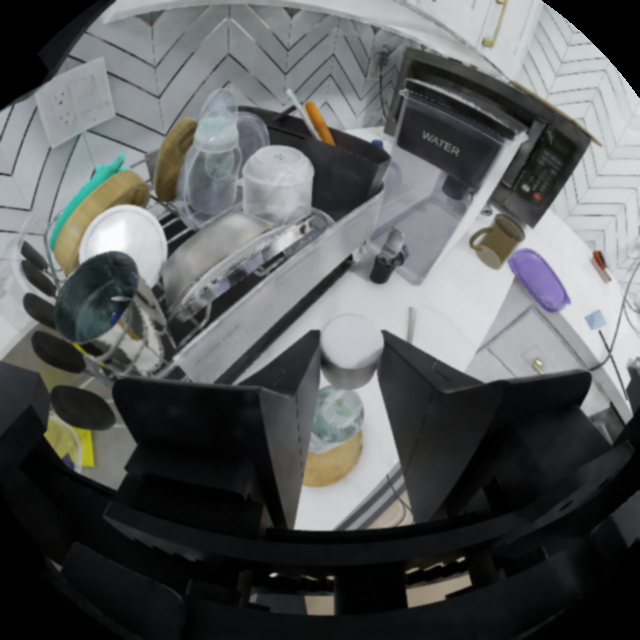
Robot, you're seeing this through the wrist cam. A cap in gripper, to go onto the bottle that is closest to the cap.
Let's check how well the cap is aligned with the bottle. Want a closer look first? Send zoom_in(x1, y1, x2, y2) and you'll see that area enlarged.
zoom_in(260, 300, 410, 450)
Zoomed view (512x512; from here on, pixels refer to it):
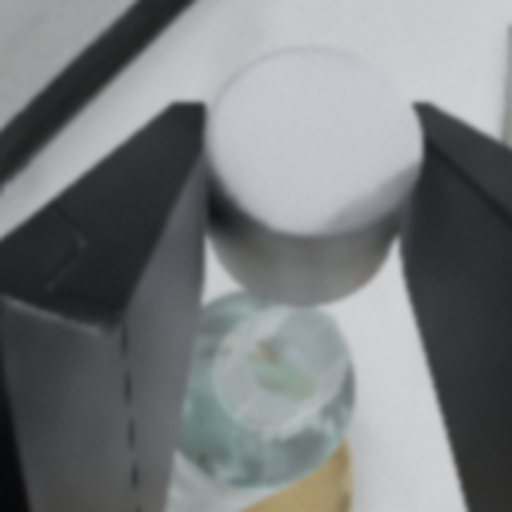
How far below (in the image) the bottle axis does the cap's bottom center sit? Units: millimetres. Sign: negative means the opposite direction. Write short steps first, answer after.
Bottom at (301, 217), bottle at (295, 355)
Gap along the axis ≈ 34.4 mm
Pushed straight on, it lands at (253, 300)
Its miss has a component of 54.3 px toward the top of the picture
Scale that way ≈ 6.22 px/mm
Offset = 54.3 / 6.22 = 8.7 mm
=> -8.7
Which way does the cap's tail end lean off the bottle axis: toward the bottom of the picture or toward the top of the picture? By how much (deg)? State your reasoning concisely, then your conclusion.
Bottom at (301, 217)
20 mm back along its center line: (314, 139)
If it were straight, that would be at (343, 144)
The difference has a component of 4.9 px toward the top of the picture
At about 8.81 px/mm, that's 4.9 / 8.81 = 0.6 mm
Its tail end leans asin(0.6 / 20) = 2° that way, so its bottom points toward the bottom of the picture
=> 2° up
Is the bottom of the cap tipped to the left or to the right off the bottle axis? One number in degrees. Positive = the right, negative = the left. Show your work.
Bottom at (301, 217)
20 mm back along its center line: (314, 139)
If it were straight, that would be at (343, 144)
The difference has a component of 28.6 px to the left
At about 9.52 px/mm, that's 28.6 / 9.52 = 3.0 mm
Its tail end leans asin(3.0 / 20) = 9° that way, so its bottom points to the right
=> 9
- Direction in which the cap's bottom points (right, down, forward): [0.03, 0.54, 0.84]
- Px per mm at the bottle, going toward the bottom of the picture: 6.3
